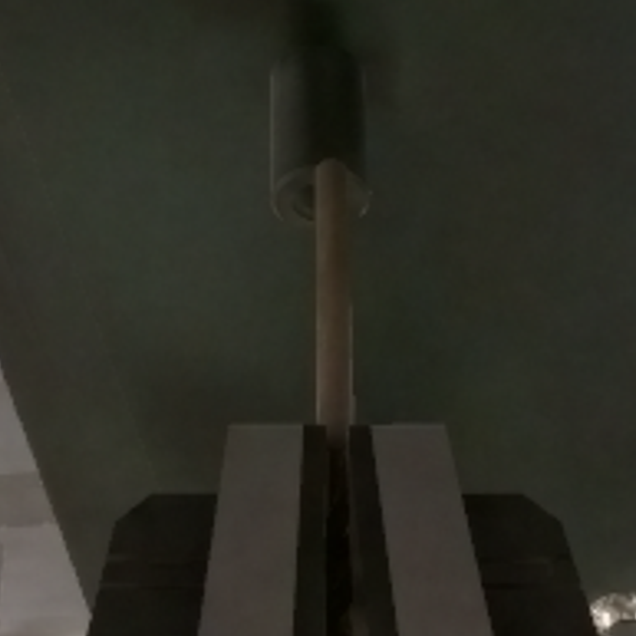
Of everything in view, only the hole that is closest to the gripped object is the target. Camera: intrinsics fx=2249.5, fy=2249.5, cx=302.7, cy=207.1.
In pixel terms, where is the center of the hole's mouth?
[320, 202]

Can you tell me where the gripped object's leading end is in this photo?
[331, 169]

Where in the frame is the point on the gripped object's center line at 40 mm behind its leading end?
[337, 574]

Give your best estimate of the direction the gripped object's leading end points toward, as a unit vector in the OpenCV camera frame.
[0.00, -0.66, 0.75]

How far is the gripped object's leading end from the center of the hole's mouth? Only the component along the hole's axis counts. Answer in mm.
1.5 mm

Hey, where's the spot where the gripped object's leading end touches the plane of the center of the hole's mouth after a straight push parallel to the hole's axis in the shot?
[331, 154]

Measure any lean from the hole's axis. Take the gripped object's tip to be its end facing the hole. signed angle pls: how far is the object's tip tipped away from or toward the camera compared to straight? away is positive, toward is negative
+7°

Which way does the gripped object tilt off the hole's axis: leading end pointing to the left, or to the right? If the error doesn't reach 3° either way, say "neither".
neither

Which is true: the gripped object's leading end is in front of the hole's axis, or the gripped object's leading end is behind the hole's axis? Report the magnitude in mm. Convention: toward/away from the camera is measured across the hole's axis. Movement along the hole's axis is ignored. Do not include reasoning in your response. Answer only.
In front, 5.5 mm

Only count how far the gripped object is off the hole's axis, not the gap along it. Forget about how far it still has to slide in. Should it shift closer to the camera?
No
